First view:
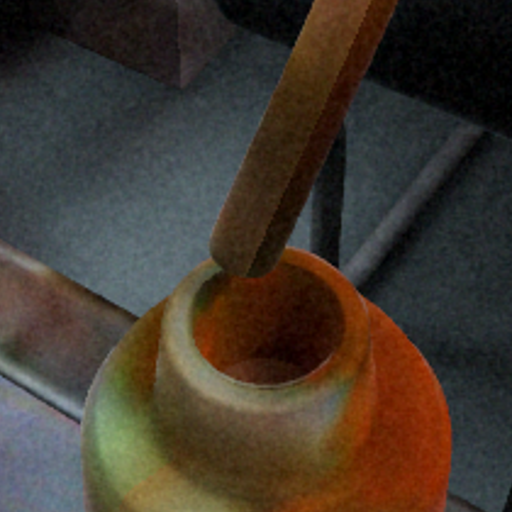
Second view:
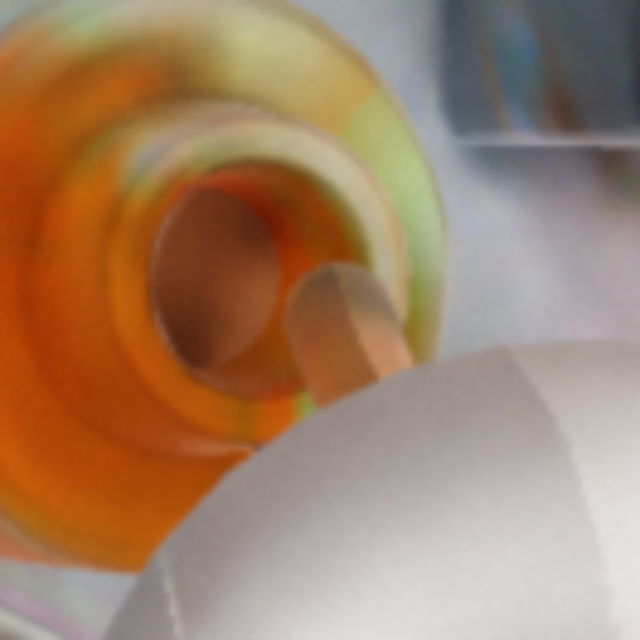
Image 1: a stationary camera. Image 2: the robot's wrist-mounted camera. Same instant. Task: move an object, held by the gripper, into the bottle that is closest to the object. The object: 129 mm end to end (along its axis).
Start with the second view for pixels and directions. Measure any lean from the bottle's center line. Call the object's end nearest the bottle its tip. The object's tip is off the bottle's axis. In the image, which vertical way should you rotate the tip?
Down

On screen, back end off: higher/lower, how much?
Lower, 10°

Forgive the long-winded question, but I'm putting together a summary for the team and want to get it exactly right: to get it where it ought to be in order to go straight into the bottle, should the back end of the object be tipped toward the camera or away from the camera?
Away

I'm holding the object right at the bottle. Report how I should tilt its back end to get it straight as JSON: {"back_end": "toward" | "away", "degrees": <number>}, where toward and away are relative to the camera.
{"back_end": "away", "degrees": 13}

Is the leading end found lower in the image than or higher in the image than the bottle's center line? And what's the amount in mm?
Lower, 2 mm

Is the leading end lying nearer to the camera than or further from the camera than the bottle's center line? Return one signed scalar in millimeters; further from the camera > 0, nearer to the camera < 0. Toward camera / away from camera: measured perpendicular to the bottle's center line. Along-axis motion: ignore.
3

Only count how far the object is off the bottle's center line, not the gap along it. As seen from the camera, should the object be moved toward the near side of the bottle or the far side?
near

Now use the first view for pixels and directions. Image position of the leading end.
(240, 257)

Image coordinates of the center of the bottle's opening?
(265, 321)

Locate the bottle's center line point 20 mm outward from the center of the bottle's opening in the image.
(269, 180)

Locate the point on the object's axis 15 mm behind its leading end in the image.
(285, 129)

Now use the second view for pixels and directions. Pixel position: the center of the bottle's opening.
(262, 280)

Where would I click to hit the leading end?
(337, 314)

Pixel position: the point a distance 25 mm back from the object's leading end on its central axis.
(380, 401)

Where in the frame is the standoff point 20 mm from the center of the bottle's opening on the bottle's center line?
(368, 285)

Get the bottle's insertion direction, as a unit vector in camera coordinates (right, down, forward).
[-0.28, -0.10, 0.95]

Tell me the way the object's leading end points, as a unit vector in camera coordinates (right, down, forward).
[-0.05, -0.27, 0.96]

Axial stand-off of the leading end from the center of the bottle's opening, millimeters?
7 mm

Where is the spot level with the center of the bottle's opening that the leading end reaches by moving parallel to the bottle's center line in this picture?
(301, 311)

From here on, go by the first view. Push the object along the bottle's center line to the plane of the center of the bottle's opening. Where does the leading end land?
(240, 303)
